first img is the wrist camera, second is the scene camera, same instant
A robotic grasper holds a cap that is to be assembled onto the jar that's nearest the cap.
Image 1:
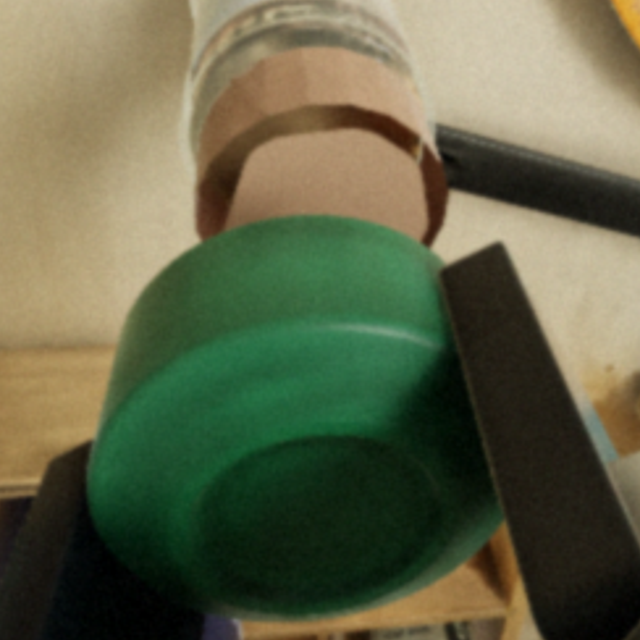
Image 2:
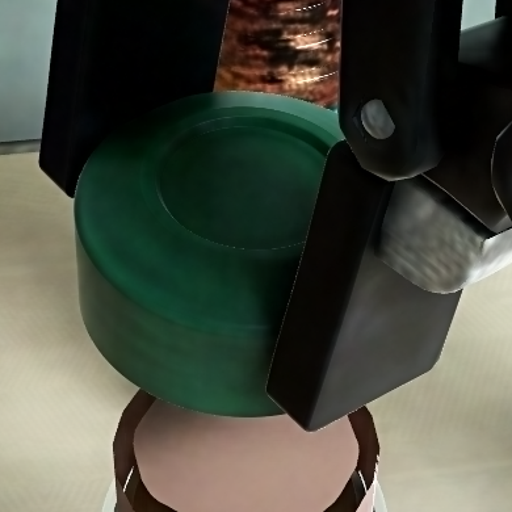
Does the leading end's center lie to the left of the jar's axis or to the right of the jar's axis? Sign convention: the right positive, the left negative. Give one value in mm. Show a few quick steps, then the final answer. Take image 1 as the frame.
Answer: Leading end at x=301, y=361, jar at x=326, y=218
Gap along the axis ≈ 24.0 mm
Pushed straight on, it lands at x=290, y=221
Its miss has a component of 36.0 px to the left
Scale that way ≈ 7.25 px/mm
Offset = 36.0 / 7.25 = 5.0 mm
=> -5.0

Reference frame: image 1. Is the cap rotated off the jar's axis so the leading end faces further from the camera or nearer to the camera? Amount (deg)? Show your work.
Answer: Leading end at x=301, y=361
10 mm back along its center line: x=308, y=437
If it were straight, that would be at x=308, y=441
The difference has a component of 4.0 px nearer to the camera
At about 6.36 px/mm, that's 4.0 / 6.36 = 0.6 mm
Its tail end leans asin(0.6 / 10) = 3° that way, so its leading end points further from the camera
=> 3 deg further

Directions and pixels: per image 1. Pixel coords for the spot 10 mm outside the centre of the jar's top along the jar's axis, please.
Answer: x=333, y=269

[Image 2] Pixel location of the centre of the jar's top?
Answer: x=246, y=441

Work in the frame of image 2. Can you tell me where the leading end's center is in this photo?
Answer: x=240, y=291

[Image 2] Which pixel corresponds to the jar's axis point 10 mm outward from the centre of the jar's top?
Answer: x=247, y=393

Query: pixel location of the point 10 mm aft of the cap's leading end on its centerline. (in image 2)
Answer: x=246, y=235

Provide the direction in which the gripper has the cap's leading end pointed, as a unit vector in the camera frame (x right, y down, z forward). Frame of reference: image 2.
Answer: [-0.12, 0.75, 0.65]

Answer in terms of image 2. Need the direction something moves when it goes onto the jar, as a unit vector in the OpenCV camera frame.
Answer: [-0.06, 0.75, 0.66]

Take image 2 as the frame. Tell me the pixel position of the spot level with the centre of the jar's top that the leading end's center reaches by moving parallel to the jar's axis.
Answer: x=239, y=411
